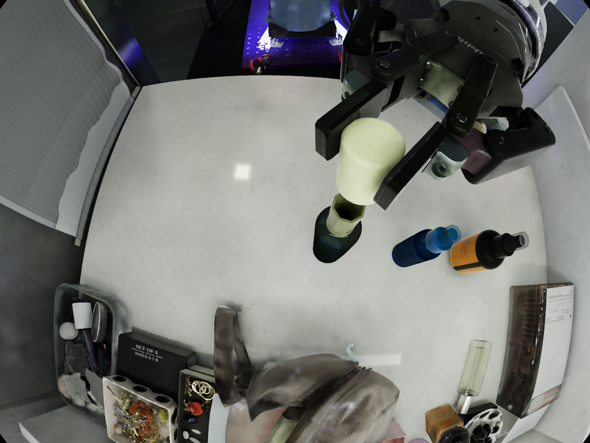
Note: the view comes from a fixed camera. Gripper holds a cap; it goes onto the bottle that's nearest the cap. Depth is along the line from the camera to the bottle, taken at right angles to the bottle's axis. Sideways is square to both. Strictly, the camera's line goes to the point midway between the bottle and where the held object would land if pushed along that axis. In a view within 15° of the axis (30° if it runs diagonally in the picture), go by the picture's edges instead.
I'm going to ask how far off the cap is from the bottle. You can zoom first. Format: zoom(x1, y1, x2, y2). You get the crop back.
zoom(290, 110, 430, 250)
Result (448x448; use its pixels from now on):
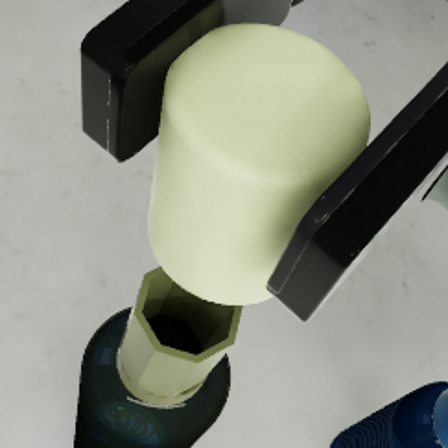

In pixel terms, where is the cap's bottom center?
[227, 234]

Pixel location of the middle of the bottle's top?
[189, 307]

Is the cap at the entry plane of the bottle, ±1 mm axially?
No

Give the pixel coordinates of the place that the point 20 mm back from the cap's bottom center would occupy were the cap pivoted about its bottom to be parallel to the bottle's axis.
[260, 173]

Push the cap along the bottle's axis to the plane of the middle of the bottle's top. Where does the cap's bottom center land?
[194, 294]

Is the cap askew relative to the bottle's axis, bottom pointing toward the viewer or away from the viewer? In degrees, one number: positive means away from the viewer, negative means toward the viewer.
-3.0

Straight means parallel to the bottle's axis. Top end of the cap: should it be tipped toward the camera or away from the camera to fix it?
toward

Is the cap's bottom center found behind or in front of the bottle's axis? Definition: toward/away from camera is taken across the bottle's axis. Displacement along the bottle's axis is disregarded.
Behind

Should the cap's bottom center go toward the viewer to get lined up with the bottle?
Yes

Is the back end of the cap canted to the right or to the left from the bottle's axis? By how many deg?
3.5° left

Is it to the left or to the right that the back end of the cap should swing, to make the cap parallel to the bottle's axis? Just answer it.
Right
